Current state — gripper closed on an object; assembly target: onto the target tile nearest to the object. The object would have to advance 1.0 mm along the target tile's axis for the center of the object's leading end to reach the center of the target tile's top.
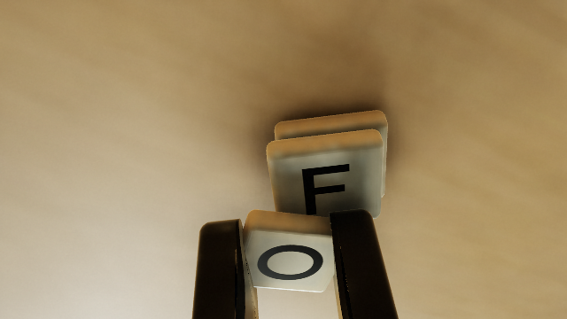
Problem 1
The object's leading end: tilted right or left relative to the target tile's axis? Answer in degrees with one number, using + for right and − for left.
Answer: 0
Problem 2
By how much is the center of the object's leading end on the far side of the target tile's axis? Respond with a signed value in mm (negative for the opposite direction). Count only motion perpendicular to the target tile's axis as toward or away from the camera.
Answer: 11.7
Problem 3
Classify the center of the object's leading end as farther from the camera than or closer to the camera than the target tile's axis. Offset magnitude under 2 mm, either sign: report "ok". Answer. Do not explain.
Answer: farther
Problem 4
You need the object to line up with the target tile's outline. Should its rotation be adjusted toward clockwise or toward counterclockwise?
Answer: It should be adjusted toward counterclockwise.
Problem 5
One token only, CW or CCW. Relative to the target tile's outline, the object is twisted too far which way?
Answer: CW
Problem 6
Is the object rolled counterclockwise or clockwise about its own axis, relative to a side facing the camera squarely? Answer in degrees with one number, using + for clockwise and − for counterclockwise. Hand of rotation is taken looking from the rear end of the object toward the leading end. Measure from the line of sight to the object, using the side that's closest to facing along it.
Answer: 18
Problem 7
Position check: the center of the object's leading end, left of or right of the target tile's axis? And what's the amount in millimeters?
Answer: 8.0 mm left
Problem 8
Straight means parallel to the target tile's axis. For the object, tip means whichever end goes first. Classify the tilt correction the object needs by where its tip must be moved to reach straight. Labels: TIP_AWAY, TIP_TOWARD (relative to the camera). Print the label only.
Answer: TIP_AWAY
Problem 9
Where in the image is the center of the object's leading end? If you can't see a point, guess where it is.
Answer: (288, 244)
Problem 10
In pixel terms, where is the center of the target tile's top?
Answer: (328, 190)
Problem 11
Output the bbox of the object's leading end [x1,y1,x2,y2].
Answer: [229, 205, 354, 276]
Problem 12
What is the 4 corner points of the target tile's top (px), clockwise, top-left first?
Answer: (265, 155), (385, 141), (382, 221), (278, 232)
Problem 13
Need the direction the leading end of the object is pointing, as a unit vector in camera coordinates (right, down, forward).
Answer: [-0.06, -0.70, 0.72]
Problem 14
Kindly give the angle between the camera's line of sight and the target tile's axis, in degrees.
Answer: 46
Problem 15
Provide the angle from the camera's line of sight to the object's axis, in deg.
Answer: 54
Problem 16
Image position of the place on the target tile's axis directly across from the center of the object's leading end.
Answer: (328, 194)
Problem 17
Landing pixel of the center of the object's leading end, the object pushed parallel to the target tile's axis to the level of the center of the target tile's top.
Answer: (288, 240)
